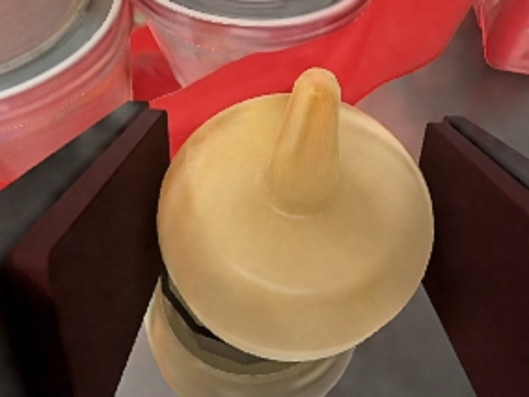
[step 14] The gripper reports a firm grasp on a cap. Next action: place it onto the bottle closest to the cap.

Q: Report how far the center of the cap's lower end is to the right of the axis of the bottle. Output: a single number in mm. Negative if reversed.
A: +6.7
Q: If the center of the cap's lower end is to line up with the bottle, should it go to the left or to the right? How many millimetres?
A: left, 6.7 mm
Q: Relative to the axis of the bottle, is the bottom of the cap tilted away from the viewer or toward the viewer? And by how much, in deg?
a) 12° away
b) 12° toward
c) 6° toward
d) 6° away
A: d
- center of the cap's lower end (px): [292, 235]
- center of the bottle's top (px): [254, 251]
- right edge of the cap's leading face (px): [410, 242]
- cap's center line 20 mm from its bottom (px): [300, 183]
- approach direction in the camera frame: [-0.05, 0.52, 0.85]
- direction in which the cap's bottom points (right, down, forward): [-0.05, 0.43, 0.90]
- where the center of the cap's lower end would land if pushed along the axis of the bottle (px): [289, 253]
